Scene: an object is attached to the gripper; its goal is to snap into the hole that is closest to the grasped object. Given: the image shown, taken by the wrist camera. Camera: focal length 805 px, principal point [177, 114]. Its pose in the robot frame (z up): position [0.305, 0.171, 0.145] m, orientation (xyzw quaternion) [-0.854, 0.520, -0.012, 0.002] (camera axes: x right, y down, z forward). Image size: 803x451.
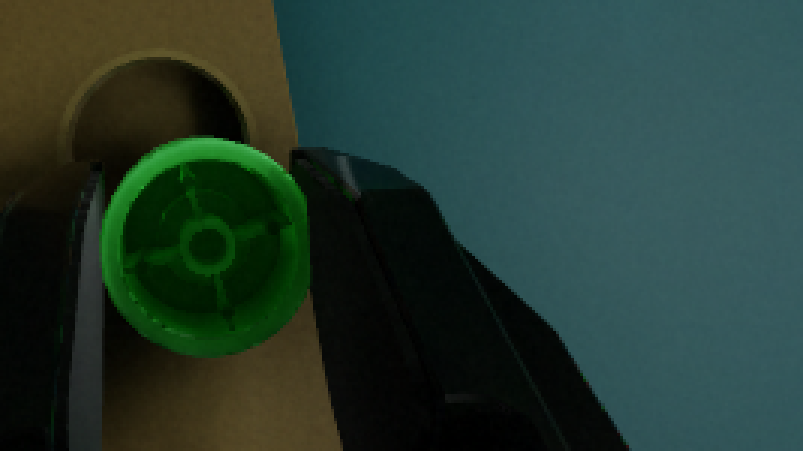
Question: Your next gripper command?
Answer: Shift the object 6.1 mm left and 11.3 mm up in the image. Then guide it straight in.
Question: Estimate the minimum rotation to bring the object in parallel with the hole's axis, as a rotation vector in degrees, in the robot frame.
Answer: [-1, 0, 0]
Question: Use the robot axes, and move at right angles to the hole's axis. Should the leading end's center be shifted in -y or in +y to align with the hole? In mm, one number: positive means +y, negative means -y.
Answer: 10.6
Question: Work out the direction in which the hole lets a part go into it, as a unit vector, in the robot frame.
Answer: [0.00, 0.00, -1.00]
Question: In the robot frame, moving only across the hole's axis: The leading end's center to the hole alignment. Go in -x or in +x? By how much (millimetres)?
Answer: 7.2 mm +x
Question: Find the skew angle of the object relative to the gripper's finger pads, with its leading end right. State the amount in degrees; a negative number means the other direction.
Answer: 0.3
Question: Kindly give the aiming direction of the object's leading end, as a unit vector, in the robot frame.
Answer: [0.00, 0.01, -1.00]
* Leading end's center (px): [201, 230]
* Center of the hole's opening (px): [158, 149]
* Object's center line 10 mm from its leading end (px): [205, 241]
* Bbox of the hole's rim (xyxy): [65, 57, 249, 241]
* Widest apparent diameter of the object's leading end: 188 px
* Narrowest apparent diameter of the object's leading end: 185 px
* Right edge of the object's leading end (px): [294, 230]
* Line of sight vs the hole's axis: 1.6°
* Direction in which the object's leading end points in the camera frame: [-0.03, 0.01, 1.00]
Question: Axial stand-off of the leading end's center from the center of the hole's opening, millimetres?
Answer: Can't tell exactly when looking along the axis: about 0 to 10 mm. A look from the side would help.
